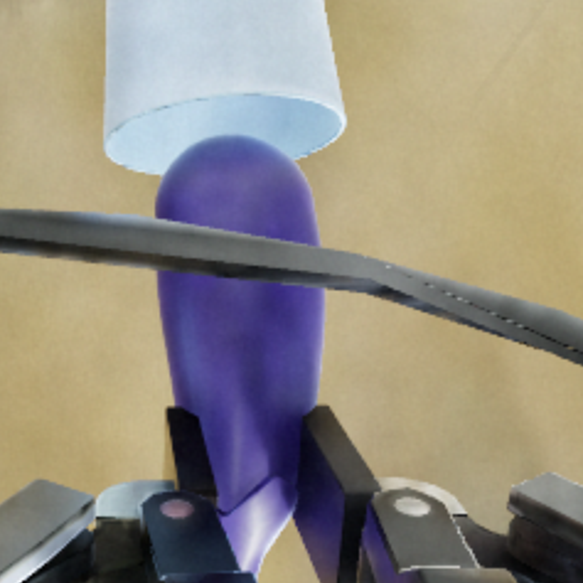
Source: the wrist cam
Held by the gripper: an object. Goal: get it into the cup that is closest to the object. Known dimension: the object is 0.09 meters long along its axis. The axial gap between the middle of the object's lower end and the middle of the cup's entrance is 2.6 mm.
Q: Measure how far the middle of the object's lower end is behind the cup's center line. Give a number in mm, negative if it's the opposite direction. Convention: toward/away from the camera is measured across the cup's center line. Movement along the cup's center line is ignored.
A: -10
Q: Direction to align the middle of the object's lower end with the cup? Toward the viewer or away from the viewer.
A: Away
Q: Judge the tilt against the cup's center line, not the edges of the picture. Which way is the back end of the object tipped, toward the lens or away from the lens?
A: Away from the lens
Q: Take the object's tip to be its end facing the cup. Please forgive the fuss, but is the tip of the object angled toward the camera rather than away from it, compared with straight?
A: Yes
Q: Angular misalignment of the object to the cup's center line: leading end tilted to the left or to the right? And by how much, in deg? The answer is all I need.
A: 0.4 degrees right
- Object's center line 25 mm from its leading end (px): x=235, y=265
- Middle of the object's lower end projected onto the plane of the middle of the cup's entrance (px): x=225, y=122
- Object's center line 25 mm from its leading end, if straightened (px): x=236, y=264
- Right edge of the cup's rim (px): x=340, y=127
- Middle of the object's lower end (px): x=226, y=135
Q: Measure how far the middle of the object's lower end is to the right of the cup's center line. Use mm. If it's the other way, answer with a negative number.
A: +1
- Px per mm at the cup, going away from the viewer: 1.6
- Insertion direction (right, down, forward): [-0.06, -0.99, 0.09]
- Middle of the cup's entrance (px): x=223, y=140
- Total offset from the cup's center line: 10 mm
